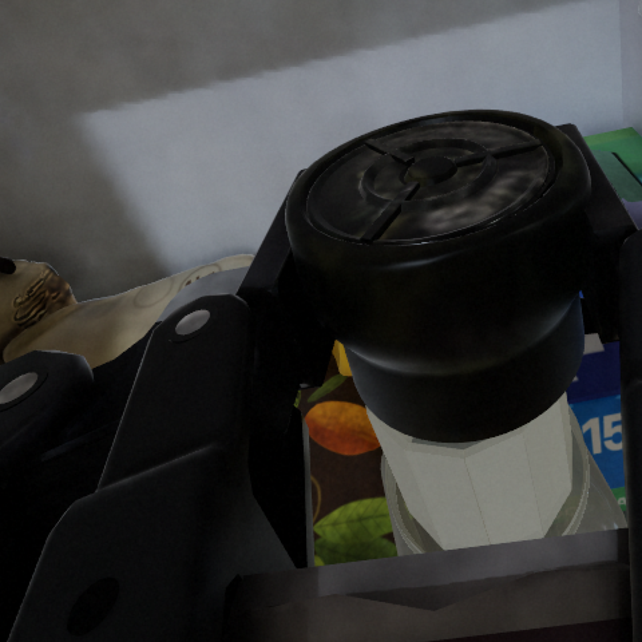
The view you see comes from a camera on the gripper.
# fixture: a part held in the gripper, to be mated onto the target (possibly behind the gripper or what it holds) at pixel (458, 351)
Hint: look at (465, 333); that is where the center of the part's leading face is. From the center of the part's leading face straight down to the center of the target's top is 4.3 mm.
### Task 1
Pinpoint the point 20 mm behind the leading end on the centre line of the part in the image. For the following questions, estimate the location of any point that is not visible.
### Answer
(447, 254)
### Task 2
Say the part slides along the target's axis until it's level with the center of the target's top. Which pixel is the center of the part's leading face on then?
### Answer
(469, 347)
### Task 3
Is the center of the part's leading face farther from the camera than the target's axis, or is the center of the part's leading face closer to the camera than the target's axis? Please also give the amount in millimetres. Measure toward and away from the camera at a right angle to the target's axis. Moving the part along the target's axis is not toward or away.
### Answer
0.1 mm farther
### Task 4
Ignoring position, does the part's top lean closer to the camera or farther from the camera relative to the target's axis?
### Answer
Farther
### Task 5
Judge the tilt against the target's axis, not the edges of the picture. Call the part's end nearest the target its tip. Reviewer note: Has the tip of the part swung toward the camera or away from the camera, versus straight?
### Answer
The tip has swung 3° toward the camera.
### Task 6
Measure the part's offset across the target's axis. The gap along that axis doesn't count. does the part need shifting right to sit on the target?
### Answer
no
